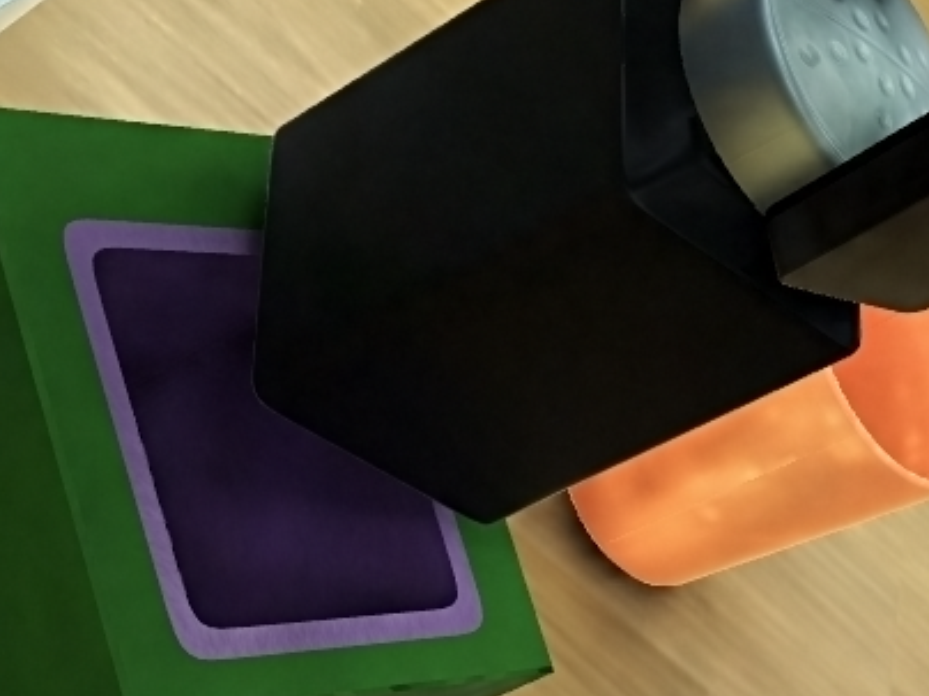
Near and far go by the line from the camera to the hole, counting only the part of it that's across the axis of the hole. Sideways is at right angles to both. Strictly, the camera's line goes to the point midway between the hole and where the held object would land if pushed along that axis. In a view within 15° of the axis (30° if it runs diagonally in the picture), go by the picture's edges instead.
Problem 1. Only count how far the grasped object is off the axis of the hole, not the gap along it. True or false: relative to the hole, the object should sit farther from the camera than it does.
False
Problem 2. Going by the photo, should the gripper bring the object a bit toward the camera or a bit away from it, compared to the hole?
A bit toward the camera, 16 mm.
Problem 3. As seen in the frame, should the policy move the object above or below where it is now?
Below
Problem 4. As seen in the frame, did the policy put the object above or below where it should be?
Above
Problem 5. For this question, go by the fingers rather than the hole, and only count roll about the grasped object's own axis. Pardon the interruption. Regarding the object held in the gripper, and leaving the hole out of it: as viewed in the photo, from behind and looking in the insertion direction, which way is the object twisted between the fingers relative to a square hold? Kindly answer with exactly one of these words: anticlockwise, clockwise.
clockwise
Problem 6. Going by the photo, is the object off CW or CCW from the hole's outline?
It's off 26° CW.
